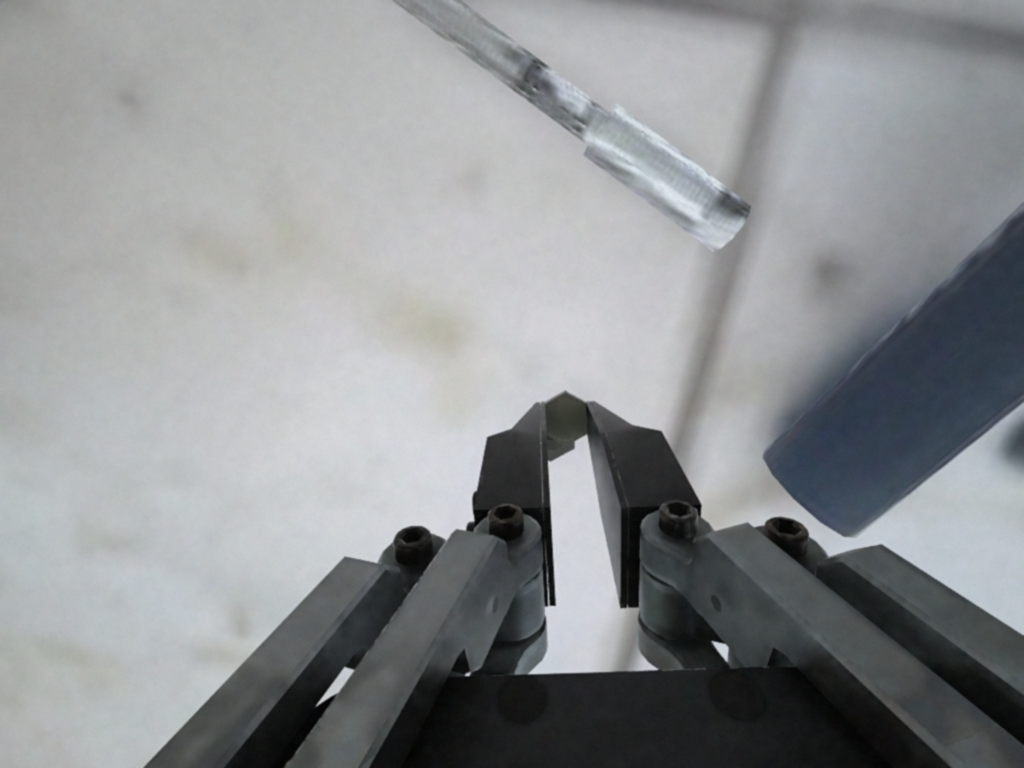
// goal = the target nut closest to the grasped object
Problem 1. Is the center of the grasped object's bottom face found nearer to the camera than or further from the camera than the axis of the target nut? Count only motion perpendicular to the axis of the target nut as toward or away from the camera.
Nearer

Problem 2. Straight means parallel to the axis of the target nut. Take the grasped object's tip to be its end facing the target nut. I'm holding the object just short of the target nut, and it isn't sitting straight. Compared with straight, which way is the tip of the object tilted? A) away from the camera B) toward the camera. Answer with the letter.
A

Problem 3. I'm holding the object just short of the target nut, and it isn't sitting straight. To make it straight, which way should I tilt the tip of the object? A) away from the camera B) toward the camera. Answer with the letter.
B
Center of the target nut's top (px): [551, 437]
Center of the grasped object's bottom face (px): [565, 416]
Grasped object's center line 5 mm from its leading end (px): [566, 420]
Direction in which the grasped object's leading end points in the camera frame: [0.05, -0.15, 0.99]
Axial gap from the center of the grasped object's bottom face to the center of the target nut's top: 3.0 mm
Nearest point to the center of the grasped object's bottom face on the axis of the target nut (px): [551, 441]
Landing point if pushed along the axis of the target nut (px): [564, 412]
